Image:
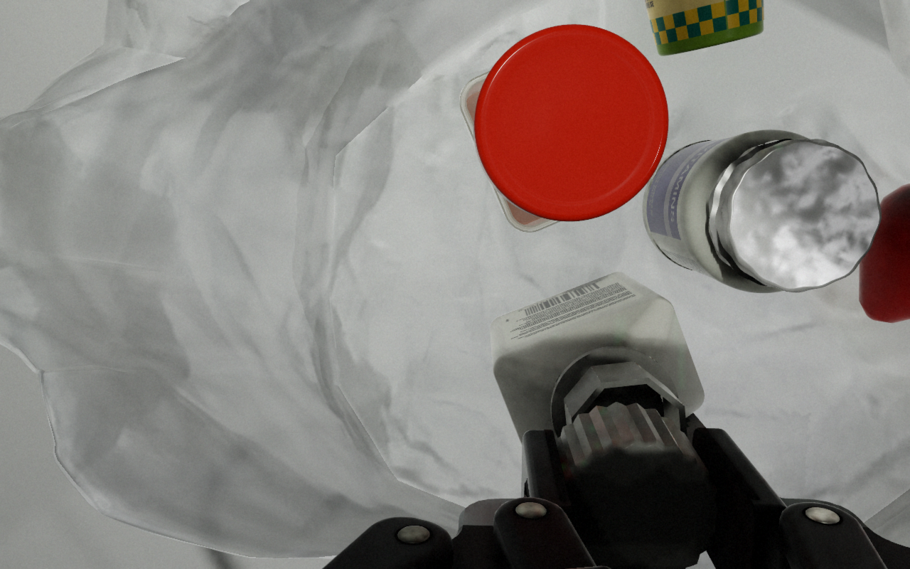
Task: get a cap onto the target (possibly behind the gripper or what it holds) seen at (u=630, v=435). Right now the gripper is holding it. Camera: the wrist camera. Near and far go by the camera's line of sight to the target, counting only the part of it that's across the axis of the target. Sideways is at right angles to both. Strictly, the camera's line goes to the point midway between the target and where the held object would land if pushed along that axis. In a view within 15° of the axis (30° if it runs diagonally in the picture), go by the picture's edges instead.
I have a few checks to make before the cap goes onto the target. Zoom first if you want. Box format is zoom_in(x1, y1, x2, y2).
zoom_in(490, 279, 780, 569)
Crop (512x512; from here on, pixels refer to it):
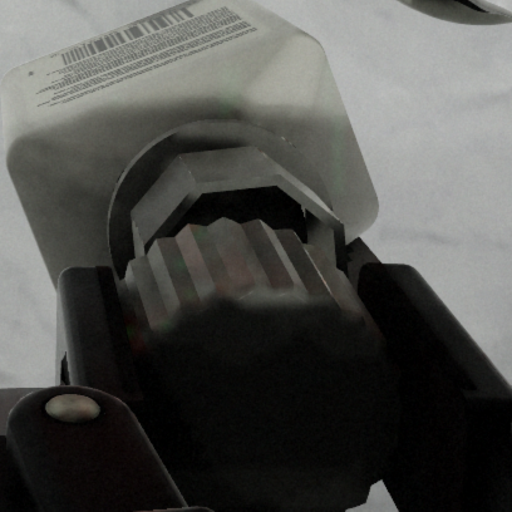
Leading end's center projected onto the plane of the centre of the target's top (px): x=218, y=320
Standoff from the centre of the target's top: 7.2 mm
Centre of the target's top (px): x=247, y=276
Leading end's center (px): x=228, y=342
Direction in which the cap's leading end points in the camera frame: [0.02, -0.21, 0.98]
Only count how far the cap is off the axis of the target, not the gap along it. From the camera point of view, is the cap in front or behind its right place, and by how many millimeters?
Behind, 3.6 mm
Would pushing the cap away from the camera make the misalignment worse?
Yes
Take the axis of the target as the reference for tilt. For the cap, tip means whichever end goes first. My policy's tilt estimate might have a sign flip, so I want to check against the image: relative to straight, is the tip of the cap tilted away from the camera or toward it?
The tip is tilted toward the camera.
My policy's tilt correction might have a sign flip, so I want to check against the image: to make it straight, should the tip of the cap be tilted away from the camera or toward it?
The tip should be tilted away from the camera.
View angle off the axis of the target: 22°
